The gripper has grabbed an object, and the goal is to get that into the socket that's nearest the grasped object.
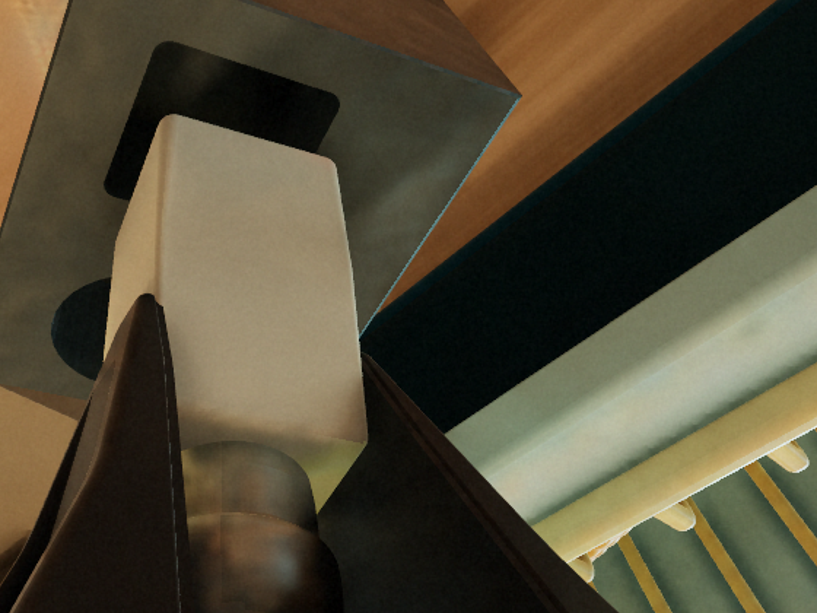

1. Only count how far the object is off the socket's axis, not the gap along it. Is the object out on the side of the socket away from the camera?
Yes
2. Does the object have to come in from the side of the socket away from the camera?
Yes
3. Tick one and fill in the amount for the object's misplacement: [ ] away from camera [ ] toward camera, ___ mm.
Away from camera, 11.7 mm
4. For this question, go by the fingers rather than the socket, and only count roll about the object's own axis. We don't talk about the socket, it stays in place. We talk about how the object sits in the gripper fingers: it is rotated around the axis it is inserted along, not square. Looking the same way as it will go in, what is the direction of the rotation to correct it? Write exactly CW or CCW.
CW
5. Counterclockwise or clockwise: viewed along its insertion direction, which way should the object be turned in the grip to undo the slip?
It should be turned clockwise in the grip.
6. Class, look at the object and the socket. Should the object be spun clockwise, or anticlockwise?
clockwise
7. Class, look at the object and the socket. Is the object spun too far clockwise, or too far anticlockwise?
anticlockwise
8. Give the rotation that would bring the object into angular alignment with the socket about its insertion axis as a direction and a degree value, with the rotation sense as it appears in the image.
clockwise 1.6 deg
